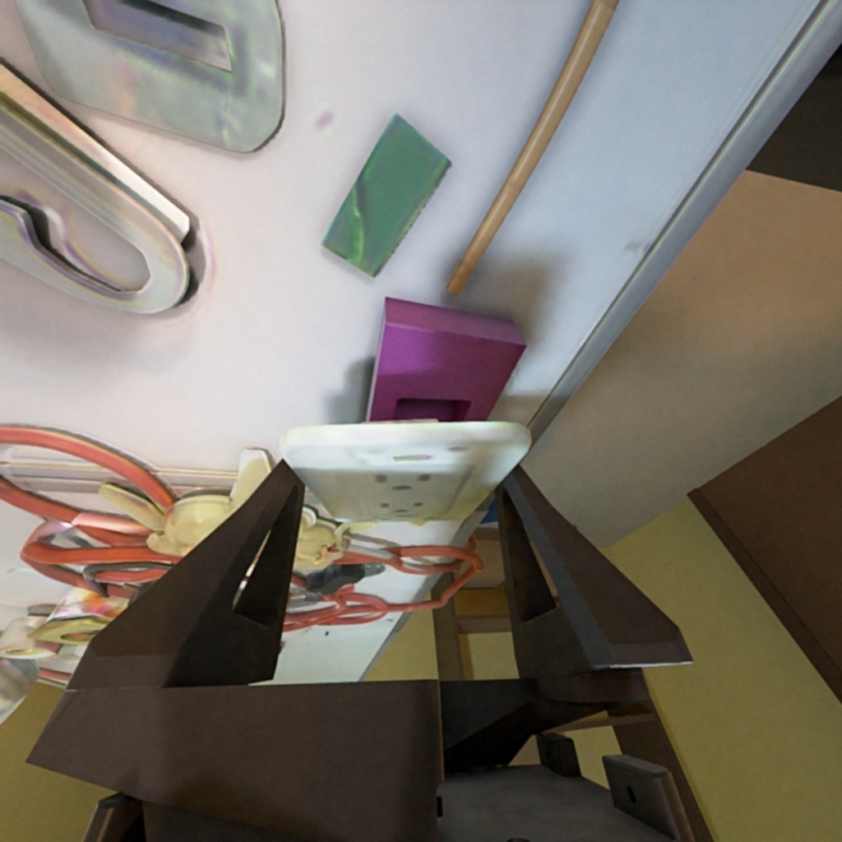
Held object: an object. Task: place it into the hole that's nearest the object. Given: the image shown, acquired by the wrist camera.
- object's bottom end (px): (399, 448)
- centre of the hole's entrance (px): (420, 441)
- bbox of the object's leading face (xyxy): [359, 417, 438, 470]
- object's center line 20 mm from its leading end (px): (397, 488)
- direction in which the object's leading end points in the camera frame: [0.00, -0.87, 0.49]
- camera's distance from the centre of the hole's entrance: 16.9 cm
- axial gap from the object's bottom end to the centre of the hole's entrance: 0.0096 m
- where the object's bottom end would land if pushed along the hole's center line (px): (398, 434)

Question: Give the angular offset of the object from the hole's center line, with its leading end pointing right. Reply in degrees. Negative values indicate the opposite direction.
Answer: 4.5

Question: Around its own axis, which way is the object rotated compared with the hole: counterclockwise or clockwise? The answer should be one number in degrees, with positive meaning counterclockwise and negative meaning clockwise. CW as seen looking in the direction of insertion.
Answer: 11.1

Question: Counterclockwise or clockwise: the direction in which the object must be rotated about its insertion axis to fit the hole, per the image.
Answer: clockwise

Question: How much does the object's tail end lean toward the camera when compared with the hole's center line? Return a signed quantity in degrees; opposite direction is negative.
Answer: -14.0

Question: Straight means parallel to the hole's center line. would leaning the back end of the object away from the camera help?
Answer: no

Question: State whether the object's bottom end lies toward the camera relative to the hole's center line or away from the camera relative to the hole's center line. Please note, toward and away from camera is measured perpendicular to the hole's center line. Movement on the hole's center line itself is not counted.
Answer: toward
